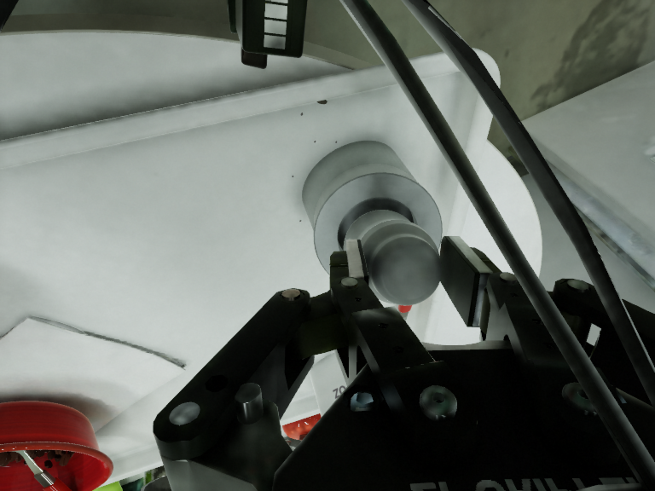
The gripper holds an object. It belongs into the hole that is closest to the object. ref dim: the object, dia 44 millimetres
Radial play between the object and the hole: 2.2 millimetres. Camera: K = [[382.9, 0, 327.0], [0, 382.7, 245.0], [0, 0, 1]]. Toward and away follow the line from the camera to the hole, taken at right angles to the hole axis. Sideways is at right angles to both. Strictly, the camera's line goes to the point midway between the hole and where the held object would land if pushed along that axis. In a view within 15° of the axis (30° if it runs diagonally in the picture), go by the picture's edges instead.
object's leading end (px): (381, 247)
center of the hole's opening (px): (378, 237)
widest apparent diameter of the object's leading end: 76 px
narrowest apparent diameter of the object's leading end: 74 px
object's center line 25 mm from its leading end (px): (388, 254)
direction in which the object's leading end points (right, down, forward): [-0.02, -0.14, 0.99]
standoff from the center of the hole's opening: 7.1 mm
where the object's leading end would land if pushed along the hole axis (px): (379, 243)
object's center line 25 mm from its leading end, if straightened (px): (388, 266)
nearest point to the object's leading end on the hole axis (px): (380, 241)

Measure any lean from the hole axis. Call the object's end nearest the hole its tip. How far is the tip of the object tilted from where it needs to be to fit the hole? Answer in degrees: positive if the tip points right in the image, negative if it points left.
-5°

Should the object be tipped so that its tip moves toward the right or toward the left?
Its tip should move toward the right.

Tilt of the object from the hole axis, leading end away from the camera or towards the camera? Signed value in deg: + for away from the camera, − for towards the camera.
14

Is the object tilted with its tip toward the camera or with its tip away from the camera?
It's tilted 14° with its tip away from the camera.

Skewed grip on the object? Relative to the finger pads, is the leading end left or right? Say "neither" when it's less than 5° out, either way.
neither

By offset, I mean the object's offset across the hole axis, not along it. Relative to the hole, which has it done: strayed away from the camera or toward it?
away

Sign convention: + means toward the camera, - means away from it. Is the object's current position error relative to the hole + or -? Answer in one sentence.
The error is -.
